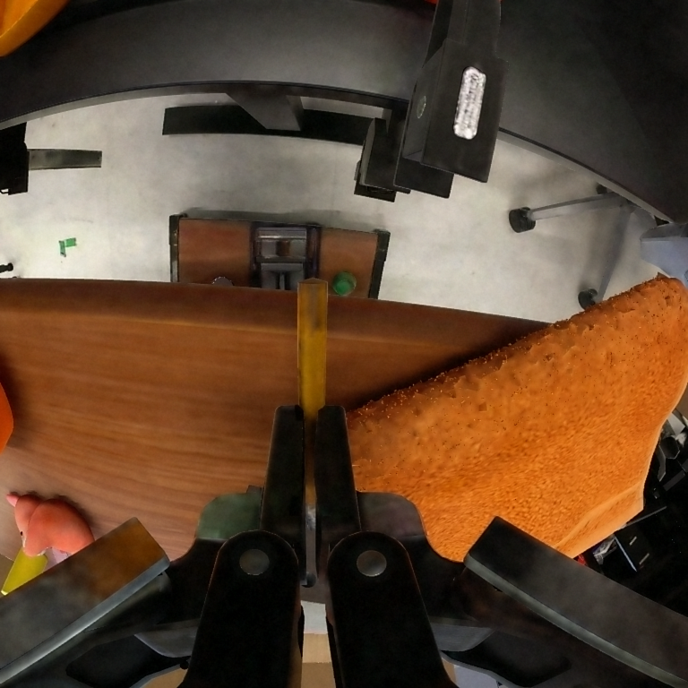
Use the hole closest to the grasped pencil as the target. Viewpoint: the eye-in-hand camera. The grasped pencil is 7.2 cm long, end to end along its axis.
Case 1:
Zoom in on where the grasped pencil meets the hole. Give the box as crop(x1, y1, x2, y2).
crop(210, 450, 380, 620)
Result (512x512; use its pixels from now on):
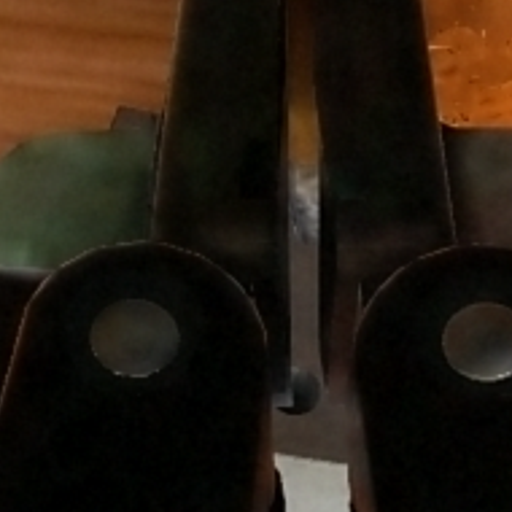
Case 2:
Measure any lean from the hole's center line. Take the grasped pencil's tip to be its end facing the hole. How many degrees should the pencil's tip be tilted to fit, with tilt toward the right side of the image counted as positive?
-5°
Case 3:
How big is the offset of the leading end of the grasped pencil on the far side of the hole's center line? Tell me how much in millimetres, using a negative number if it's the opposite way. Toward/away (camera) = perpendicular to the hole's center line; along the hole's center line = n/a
3.5
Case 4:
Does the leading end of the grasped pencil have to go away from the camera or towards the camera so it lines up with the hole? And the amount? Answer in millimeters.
Towards, 3.5 mm
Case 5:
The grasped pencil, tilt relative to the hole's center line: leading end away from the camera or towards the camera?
Towards
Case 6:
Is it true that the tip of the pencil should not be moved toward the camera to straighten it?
Yes
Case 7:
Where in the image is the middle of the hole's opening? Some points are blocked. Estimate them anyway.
(293, 390)
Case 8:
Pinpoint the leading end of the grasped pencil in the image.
(311, 233)
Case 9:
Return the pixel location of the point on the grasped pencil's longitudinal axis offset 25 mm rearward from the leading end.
(307, 43)
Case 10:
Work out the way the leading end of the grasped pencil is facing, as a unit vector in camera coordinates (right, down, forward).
[-0.04, 0.95, 0.30]
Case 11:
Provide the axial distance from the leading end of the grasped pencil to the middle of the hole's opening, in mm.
33.2 mm
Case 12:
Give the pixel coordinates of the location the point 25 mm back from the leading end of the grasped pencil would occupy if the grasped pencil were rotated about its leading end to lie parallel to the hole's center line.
(331, 77)
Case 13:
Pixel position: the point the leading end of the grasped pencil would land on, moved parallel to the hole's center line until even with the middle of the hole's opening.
(295, 366)
